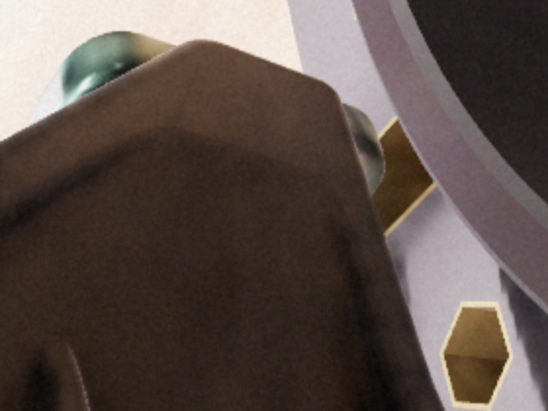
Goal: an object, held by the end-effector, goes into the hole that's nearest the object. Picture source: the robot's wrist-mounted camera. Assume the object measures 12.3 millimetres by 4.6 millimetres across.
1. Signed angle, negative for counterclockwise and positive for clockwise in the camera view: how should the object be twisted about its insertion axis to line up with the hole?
9°

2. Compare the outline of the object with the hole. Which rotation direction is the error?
Counterclockwise

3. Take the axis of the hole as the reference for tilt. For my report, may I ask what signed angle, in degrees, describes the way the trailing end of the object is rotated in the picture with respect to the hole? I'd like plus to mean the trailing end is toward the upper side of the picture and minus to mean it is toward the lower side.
+6°

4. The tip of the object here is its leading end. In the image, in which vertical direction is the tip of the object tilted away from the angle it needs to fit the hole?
Down

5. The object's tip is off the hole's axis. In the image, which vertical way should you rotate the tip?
Up

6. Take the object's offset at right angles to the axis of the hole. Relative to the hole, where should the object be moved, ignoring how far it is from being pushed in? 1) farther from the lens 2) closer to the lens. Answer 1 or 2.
1

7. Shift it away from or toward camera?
Away

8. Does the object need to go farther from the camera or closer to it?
Farther from the camera, by 2.9 mm.

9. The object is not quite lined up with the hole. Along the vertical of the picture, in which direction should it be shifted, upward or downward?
Upward

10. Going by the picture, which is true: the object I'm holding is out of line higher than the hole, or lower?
lower

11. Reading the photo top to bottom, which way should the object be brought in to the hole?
Toward the top

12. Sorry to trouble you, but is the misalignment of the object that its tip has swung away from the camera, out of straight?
Yes

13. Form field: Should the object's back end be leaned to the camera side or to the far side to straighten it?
The back end should be leaned 2° to the far side.
